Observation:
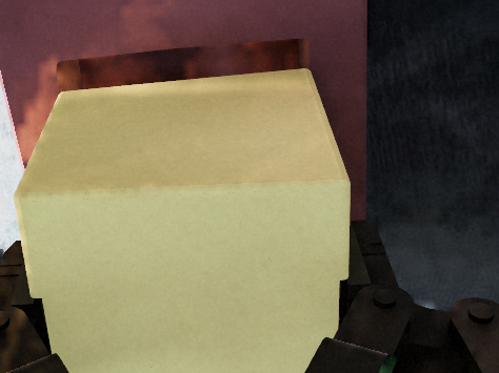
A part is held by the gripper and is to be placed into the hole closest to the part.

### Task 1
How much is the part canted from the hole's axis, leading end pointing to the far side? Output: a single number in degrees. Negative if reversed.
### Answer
4

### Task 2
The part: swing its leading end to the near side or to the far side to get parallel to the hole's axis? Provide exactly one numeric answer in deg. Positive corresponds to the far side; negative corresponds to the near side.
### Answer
-4

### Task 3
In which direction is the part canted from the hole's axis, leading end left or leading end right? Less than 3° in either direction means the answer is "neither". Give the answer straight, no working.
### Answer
neither

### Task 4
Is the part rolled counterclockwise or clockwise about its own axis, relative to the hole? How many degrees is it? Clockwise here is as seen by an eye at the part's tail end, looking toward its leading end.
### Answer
1° clockwise
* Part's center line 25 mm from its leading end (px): (191, 233)
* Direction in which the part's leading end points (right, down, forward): [-0.02, -0.46, 0.89]
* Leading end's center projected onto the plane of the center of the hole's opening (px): (190, 181)
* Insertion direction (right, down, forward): [0.00, -0.51, 0.86]
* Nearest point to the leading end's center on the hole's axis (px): (190, 174)

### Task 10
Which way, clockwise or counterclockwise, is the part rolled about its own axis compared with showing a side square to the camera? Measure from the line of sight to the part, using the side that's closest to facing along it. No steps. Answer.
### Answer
Counterclockwise

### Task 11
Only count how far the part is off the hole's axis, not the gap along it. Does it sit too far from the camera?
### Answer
Yes.

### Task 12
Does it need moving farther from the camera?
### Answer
No.
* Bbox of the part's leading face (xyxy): [50, 67, 313, 300]
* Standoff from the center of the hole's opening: 7 mm
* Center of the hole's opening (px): (190, 164)
